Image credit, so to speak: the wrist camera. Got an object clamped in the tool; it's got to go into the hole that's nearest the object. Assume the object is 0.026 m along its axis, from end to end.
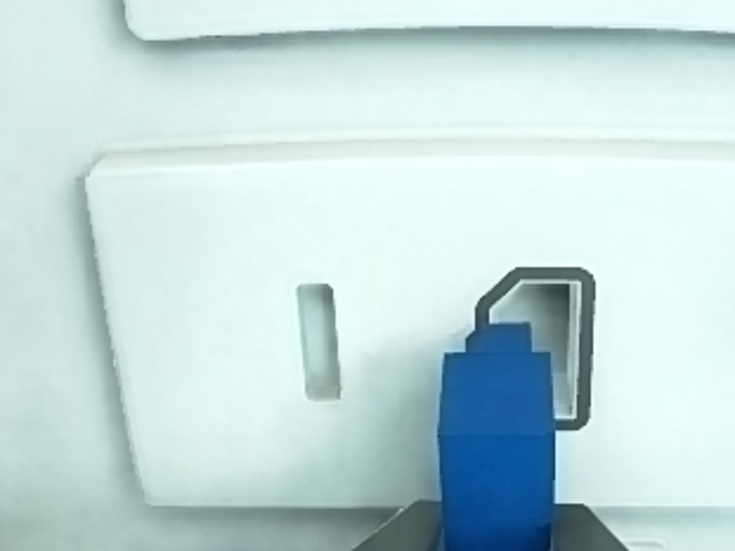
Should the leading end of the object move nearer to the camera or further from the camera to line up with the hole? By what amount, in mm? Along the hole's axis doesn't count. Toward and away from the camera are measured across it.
2.9 mm nearer

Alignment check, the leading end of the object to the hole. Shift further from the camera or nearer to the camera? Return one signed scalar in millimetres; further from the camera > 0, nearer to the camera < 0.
-2.9

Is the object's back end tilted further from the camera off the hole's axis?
yes

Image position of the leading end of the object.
(499, 379)

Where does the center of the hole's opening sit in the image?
(534, 352)

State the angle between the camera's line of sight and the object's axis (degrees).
33

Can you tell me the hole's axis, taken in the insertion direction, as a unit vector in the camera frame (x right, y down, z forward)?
[0.04, -0.59, 0.81]

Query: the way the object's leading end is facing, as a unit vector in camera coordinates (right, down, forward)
[0.03, -0.65, 0.76]

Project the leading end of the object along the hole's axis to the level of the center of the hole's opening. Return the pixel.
(499, 373)

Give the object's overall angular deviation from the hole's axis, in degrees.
4
